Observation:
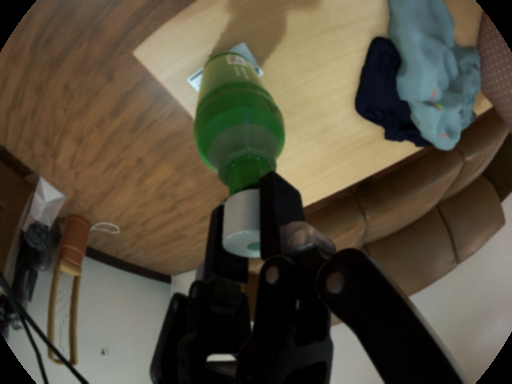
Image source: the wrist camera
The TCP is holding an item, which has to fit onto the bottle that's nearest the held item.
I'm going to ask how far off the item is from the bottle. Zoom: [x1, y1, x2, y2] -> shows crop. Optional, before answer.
[190, 150, 310, 270]
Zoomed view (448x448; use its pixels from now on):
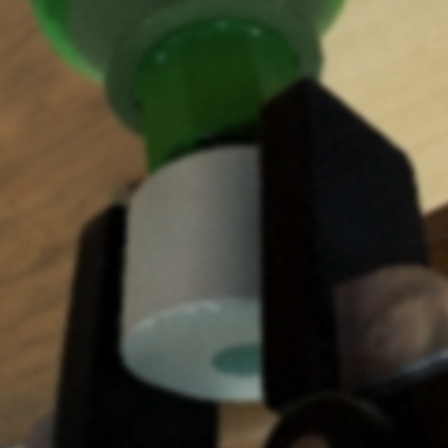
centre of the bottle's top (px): [236, 179]
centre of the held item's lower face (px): [243, 214]
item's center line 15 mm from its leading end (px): [248, 318]
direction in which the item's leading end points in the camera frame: [-0.04, -0.78, 0.62]
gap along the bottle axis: 6.1 mm
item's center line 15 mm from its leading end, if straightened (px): [265, 315]
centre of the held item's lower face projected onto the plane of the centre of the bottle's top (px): [235, 178]
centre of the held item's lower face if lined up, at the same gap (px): [244, 215]
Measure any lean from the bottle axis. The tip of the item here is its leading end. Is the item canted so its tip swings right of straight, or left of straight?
Right
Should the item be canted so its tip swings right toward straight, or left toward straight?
Left
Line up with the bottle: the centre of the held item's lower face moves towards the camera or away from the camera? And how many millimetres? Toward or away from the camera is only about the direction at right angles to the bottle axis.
0.3 mm away
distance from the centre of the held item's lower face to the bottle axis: 0.3 mm
